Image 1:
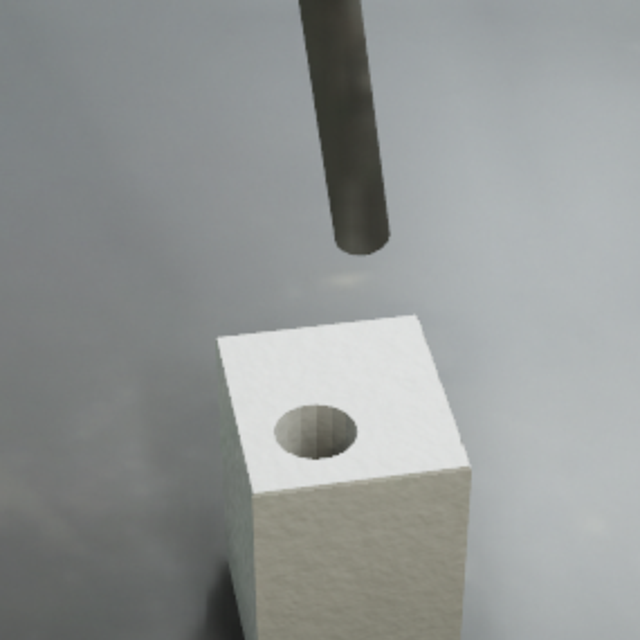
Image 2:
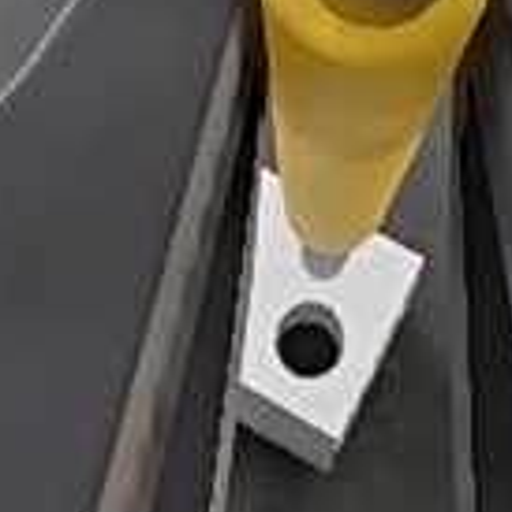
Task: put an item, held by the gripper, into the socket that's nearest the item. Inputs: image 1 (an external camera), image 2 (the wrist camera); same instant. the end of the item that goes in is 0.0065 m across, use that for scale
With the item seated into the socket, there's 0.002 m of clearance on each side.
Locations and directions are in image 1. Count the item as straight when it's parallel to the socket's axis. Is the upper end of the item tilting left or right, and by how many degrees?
Left, 7 degrees
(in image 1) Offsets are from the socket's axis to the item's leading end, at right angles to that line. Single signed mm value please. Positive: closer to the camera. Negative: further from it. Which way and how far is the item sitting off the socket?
-3.3
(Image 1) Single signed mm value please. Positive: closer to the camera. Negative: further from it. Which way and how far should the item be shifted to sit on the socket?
3.3
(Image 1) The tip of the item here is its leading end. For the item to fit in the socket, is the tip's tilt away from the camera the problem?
Yes
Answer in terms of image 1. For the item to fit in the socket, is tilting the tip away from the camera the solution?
No
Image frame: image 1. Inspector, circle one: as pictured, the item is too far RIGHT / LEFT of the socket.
Right
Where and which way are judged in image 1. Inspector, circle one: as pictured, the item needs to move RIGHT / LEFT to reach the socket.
Left
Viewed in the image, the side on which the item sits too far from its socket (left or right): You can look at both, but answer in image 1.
Right
